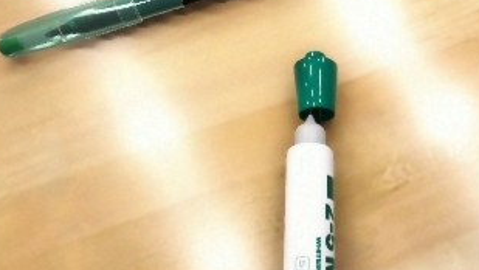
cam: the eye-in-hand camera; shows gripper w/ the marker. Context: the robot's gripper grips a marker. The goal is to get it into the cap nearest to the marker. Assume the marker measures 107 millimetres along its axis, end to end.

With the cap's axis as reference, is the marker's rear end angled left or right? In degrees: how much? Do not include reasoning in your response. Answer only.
Left, 1 deg

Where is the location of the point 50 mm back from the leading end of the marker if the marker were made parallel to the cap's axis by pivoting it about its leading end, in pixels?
(313, 242)

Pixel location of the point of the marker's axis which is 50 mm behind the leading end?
(309, 242)

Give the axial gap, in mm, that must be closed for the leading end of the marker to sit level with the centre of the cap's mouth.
0.6 mm

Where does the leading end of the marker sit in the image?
(310, 114)

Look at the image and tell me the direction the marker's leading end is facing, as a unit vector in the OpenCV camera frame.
[-0.03, -0.92, 0.40]

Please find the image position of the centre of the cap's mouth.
(316, 115)

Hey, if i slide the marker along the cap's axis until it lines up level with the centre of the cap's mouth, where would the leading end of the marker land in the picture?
(310, 113)
